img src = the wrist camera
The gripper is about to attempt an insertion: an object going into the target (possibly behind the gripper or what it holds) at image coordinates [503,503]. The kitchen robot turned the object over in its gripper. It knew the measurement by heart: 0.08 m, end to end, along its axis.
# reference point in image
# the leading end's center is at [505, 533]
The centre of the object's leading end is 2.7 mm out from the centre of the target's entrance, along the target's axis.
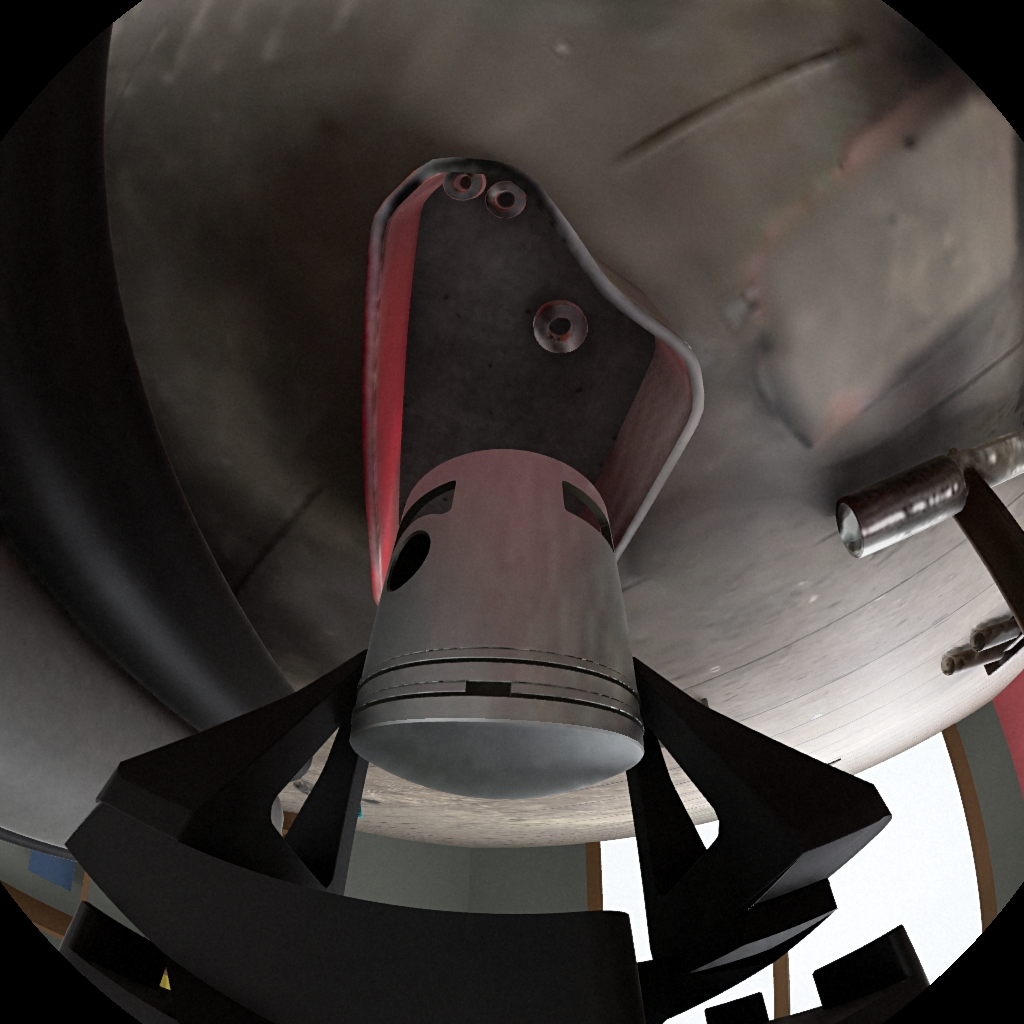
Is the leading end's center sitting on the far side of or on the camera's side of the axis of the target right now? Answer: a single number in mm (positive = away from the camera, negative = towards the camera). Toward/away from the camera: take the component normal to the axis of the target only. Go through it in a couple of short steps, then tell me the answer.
Leading end at [505, 533], target at [503, 503]
Gap along the axis ≈ 2.7 mm
Pushed straight in, it lands at [505, 527]
Its miss has a component of 24.5 px away from the camera
Scale that way ≈ 2.26 px/mm
Offset = 24.5 / 2.26 = 10.8 mm
Answer: 10.8
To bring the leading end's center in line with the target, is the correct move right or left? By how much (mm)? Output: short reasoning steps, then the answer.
Leading end at [505, 533], target at [503, 503]
Gap along the axis ≈ 2.7 mm
Pushed straight in, it lands at [505, 527]
Its miss has a component of 3.4 px right
Scale that way ≈ 3.14 px/mm
Offset = 3.4 / 3.14 = 1.1 mm
Answer: Left, 1.1 mm
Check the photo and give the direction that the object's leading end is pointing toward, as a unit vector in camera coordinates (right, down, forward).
[0.02, -0.69, 0.73]
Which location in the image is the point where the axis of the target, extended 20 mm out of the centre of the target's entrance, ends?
[501, 551]
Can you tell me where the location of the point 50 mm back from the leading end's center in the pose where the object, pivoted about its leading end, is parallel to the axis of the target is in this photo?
[501, 677]
